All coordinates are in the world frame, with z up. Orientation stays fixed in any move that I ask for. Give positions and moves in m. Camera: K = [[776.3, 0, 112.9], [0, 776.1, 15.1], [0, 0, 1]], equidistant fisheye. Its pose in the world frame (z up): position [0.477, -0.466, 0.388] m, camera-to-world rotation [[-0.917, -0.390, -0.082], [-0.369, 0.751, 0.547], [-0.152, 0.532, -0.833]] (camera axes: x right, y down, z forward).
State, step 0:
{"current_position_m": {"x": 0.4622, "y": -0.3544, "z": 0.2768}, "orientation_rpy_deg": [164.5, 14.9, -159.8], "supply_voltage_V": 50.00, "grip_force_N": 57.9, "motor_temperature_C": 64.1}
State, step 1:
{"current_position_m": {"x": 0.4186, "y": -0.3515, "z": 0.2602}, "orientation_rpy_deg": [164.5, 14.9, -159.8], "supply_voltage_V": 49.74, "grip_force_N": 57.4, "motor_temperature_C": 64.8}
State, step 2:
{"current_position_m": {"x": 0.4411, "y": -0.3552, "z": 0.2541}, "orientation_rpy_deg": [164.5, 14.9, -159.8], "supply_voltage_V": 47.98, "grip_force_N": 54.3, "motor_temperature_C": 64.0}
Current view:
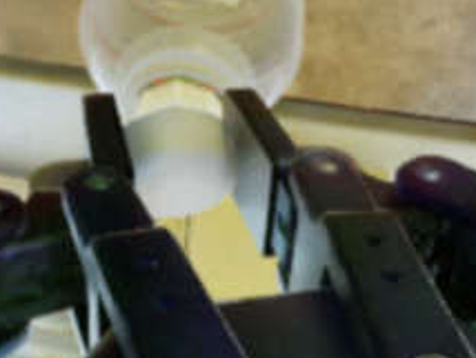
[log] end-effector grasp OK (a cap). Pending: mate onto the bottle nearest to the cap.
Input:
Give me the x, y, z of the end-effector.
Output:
{"x": 0.4411, "y": -0.3552, "z": 0.2541}

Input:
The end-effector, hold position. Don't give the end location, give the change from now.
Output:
{"x": 0.0000, "y": 0.0000, "z": 0.0000}

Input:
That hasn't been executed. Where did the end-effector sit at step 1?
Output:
{"x": 0.4186, "y": -0.3515, "z": 0.2602}

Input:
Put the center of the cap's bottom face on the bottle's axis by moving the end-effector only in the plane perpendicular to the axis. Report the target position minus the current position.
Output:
{"x": -0.0024, "y": 0.0027, "z": 0.0000}
